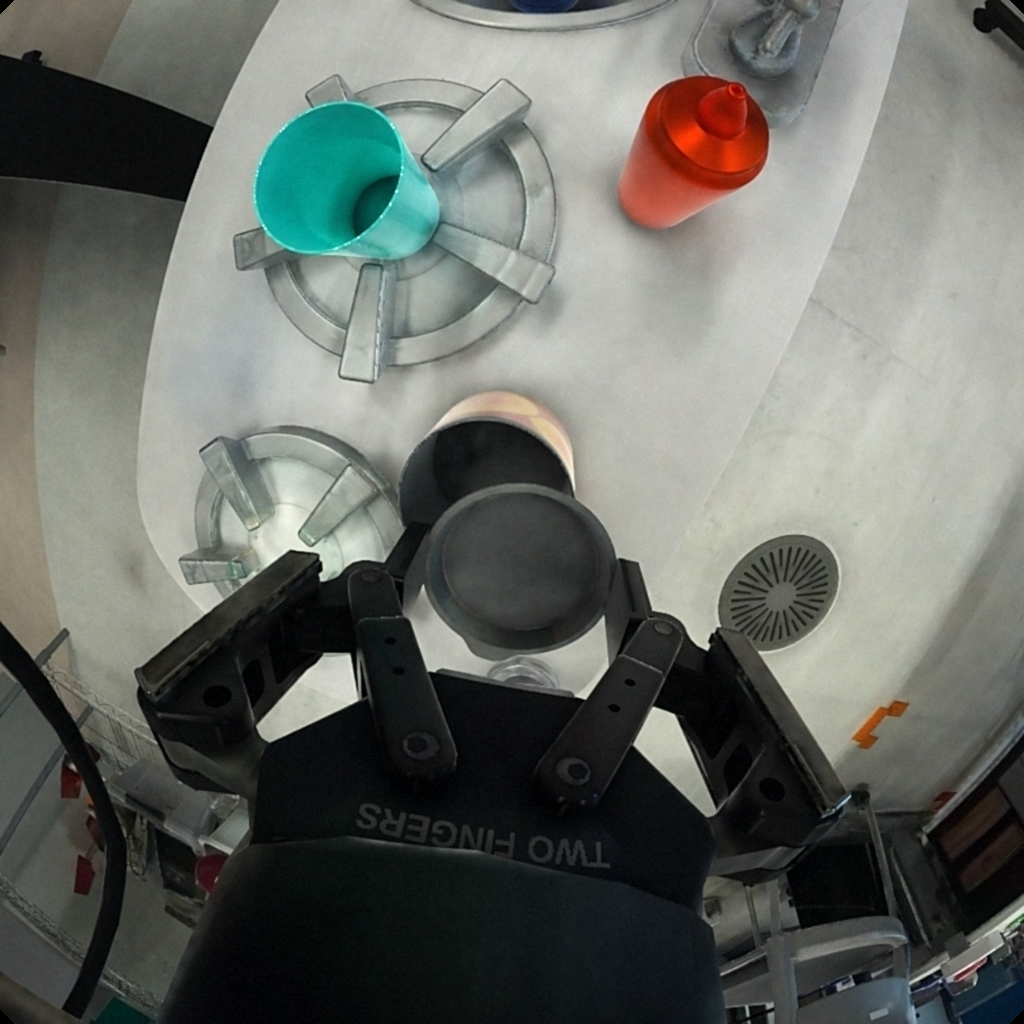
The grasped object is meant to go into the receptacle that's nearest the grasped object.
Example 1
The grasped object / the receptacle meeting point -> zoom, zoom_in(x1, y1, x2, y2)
zoom_in(300, 300, 700, 700)
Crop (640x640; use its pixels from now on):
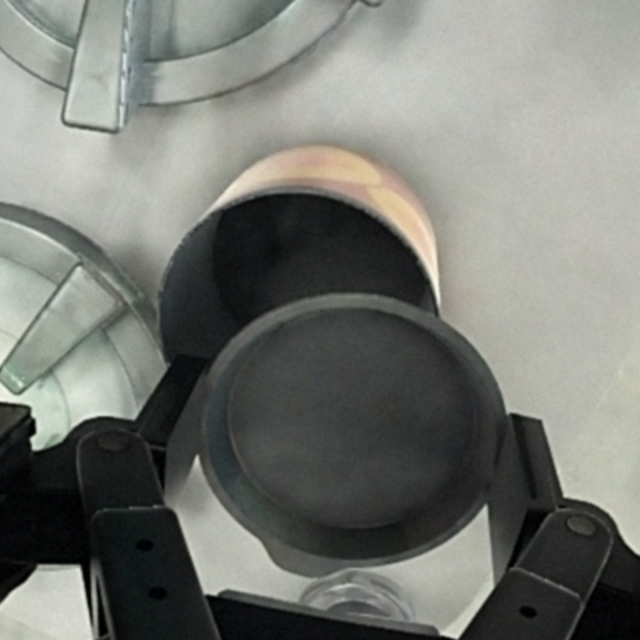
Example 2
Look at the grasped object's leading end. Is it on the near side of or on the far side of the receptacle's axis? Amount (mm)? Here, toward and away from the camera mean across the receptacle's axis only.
far side, 16 mm
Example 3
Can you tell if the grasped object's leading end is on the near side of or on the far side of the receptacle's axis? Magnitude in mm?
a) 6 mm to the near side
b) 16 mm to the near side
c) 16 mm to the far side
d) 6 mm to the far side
c
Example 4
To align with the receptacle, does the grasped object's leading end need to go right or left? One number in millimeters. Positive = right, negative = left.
-16
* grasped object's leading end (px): [352, 423]
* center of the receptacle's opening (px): [295, 330]
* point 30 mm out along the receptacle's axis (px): [274, 391]
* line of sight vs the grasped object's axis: 29°
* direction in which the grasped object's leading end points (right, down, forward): [0.06, -0.38, 0.92]
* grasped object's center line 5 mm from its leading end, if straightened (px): [350, 435]
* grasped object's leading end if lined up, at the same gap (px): [291, 340]
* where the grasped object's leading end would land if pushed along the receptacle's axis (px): [353, 411]
